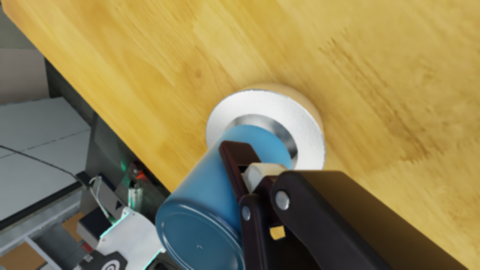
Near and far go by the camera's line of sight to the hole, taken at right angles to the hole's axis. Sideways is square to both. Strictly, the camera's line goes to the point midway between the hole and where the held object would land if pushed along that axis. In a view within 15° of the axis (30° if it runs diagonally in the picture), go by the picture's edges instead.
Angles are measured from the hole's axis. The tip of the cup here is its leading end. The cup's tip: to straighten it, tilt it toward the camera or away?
Toward, by 6°.
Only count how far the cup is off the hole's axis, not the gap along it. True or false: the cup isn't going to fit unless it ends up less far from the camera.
True
